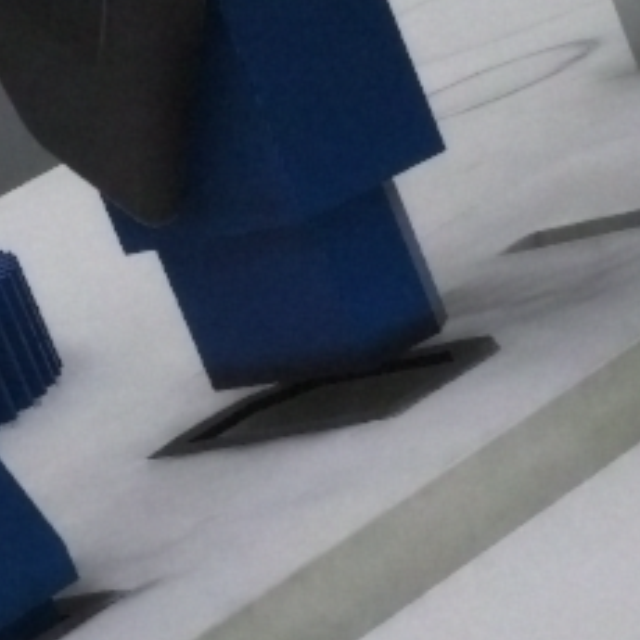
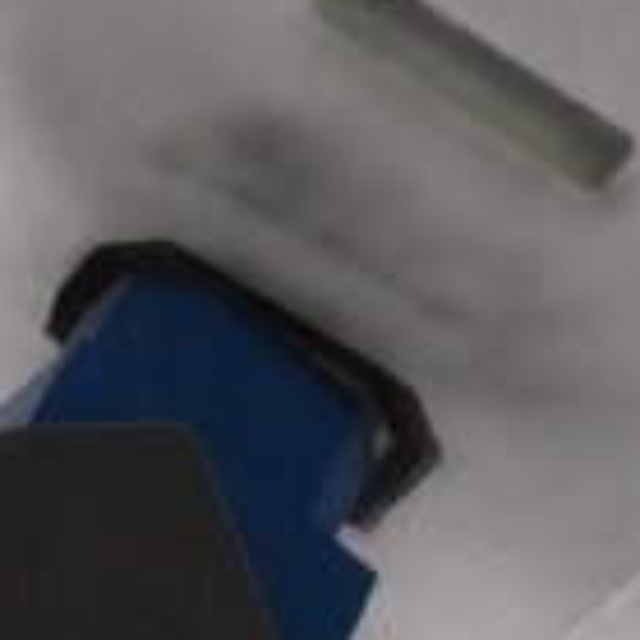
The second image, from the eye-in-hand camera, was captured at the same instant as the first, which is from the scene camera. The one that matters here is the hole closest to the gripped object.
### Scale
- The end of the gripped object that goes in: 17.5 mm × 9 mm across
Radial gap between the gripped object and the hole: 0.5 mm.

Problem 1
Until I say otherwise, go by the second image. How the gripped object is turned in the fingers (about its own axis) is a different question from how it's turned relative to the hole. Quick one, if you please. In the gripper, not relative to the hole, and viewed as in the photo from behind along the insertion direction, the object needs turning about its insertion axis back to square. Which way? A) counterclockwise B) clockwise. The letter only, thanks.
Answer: A
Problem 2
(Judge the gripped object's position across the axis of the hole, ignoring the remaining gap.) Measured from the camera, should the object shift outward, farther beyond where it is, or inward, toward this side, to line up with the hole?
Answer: Outward
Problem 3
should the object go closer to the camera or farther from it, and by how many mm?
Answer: farther from the camera, 2.6 mm
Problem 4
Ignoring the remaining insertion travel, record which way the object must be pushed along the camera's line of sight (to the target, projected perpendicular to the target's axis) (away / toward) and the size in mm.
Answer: Away, 2.6 mm
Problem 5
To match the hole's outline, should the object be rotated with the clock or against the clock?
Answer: against
